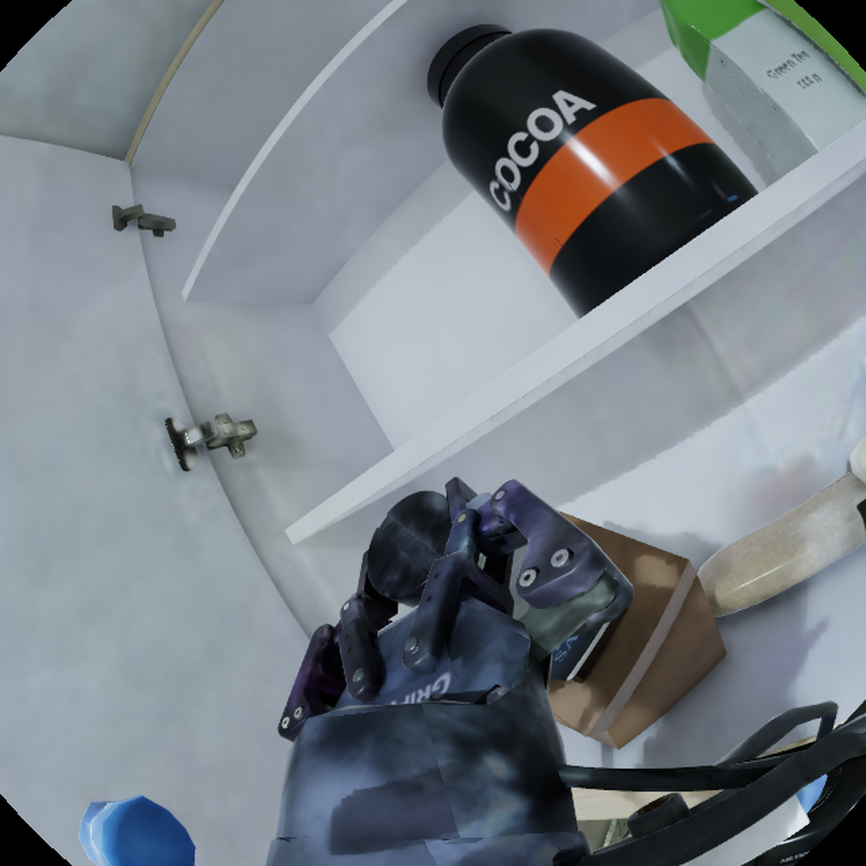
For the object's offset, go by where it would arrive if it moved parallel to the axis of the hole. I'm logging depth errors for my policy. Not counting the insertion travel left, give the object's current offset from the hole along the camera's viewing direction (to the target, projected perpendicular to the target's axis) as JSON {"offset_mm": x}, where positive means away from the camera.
{"offset_mm": 4.3}
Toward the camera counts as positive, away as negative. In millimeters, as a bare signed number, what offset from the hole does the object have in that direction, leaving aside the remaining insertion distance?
-4.3
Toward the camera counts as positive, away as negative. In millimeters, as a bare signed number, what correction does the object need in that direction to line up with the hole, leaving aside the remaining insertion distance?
4.3
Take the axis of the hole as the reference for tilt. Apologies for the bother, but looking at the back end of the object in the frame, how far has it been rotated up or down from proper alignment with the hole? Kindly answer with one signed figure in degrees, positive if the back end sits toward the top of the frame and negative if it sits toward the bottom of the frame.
+3°
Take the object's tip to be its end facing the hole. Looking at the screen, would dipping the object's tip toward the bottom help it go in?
No
